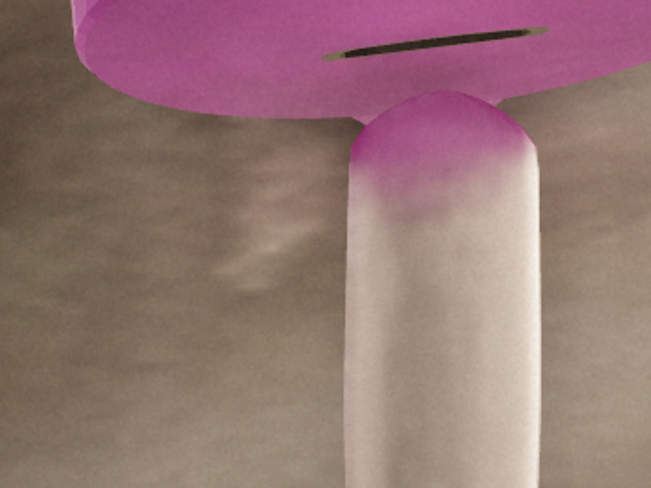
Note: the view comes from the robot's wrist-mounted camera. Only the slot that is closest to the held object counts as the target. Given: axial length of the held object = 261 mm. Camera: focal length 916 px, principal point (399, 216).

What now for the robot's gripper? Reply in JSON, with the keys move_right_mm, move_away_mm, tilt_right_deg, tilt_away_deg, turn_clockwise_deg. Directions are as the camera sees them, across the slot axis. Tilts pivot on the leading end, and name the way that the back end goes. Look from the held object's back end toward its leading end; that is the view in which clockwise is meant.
{"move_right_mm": -0.1, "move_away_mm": 0.2, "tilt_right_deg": 6, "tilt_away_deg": 11, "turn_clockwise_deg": 0}
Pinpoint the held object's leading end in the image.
(442, 93)
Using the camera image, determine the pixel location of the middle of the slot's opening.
(434, 42)
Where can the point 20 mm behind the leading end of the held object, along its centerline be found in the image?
(445, 312)
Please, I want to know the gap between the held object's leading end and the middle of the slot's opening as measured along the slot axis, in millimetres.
4.7
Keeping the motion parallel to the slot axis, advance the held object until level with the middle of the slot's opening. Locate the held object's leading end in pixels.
(435, 42)
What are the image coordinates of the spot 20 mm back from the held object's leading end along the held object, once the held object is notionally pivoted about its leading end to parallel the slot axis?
(469, 313)
